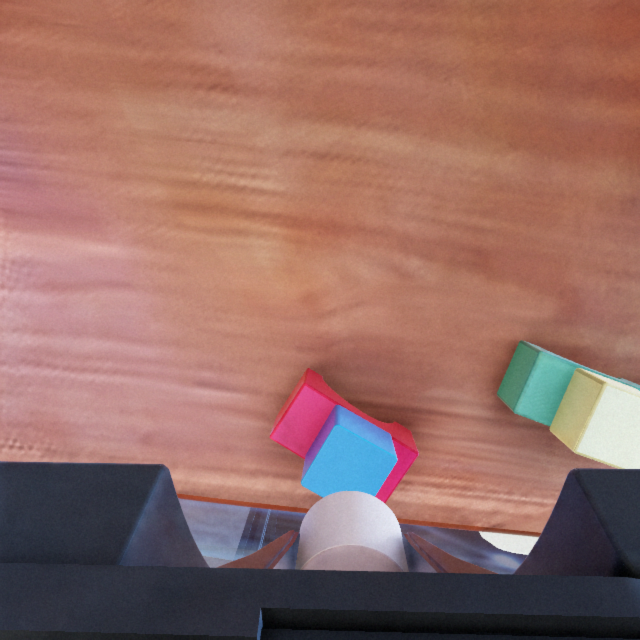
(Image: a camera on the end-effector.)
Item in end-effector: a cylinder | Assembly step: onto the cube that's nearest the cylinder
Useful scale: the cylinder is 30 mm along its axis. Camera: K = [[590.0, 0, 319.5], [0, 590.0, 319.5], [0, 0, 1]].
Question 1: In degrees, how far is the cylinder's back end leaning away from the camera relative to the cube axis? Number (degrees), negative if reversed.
-1
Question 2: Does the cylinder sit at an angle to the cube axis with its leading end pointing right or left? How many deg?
0°
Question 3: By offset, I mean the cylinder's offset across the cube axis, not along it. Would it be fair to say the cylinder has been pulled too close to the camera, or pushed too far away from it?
pulled
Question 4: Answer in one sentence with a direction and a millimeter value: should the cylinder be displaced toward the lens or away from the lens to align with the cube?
It should be displaced 9.1 mm away from the lens.
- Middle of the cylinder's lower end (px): (350, 538)
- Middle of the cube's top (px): (348, 471)
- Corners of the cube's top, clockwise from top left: (335, 422), (399, 458), (361, 519), (298, 484)
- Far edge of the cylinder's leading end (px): (352, 586)
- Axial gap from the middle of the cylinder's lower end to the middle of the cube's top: 0.0697 m
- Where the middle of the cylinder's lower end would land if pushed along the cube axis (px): (347, 449)
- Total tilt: 1°
